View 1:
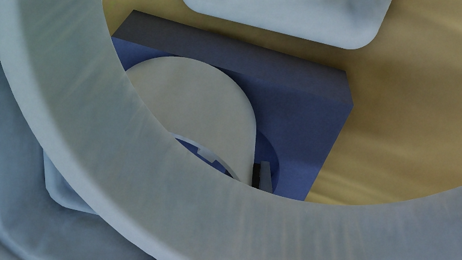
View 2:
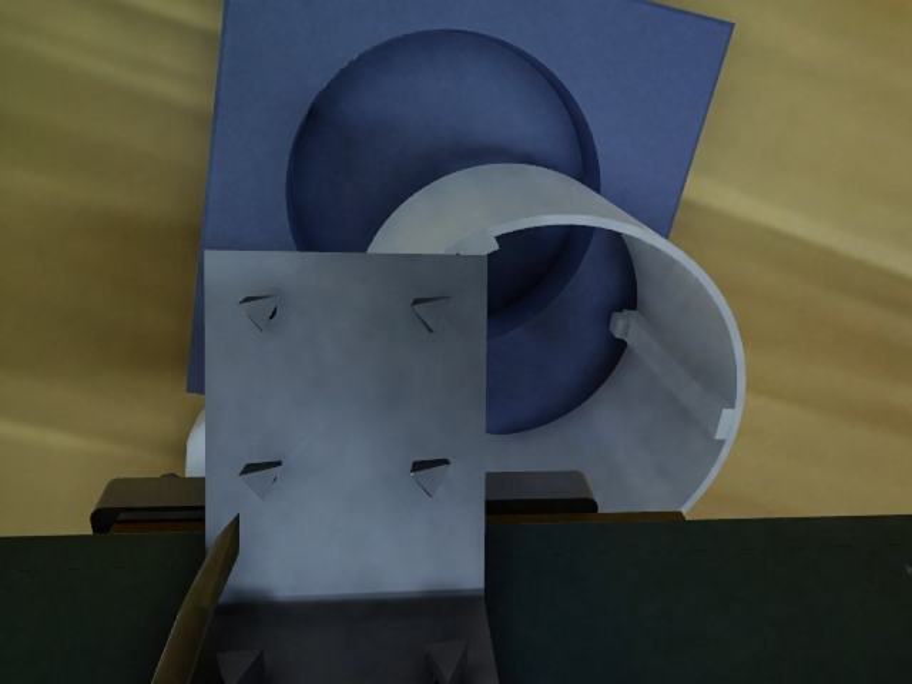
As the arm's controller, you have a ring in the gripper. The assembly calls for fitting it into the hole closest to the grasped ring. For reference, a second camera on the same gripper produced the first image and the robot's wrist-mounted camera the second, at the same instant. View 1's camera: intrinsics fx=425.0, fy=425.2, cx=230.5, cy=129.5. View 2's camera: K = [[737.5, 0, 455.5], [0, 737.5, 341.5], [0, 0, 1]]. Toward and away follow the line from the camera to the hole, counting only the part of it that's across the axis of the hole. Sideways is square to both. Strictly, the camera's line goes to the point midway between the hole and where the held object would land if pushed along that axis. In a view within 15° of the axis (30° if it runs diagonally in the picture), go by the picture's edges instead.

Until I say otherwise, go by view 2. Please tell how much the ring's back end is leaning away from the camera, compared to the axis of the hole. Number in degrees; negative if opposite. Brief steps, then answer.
Leading end at [501, 312]
50 mm back along its center line: [538, 389]
If it were straight, that would be at [541, 384]
The difference has a component of 2.1 px away from the camera
At about 4.07 px/mm, that's 2.1 / 4.07 = 0.5 mm
Its back end leans asin(0.5 / 50) = 1° that way, so its leading end points towards the camera
So: 1
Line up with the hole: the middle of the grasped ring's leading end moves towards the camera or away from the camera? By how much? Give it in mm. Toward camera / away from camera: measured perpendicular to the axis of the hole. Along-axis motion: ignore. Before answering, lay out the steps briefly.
View 2: leading end at [501, 312], hole at [446, 200]
View 1: leading end at [180, 126], hole at [207, 169]
Let g be the gap along the axis, d the offset away from view 2's camera, and s the offset to the right in view 2
s ≈ -2.2 mm
In view 2 it looks 34.4 mm out along the axis: 0.2 g + 0.98 d + 0.03 s = 34.4
In view 1 it looks -19.5 mm out along the axis: 0.67 g - 0.58 d + 0.46 s = -19.5
Solving: g = 2.4 mm, d = 34.7 mm
So: Towards, 34.7 mm
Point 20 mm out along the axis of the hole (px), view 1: [202, 193]
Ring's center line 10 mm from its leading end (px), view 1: [176, 136]
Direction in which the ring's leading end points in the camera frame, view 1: [0.09, -0.56, 0.82]
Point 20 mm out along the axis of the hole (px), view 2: [455, 214]
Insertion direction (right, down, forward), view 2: [-0.12, -0.35, 0.93]
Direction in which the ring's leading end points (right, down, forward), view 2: [-0.10, -0.37, 0.92]
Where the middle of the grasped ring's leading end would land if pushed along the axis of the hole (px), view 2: [499, 309]
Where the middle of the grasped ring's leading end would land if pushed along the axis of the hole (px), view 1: [181, 123]
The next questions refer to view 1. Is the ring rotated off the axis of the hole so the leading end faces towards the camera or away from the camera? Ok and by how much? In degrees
Away, 1°
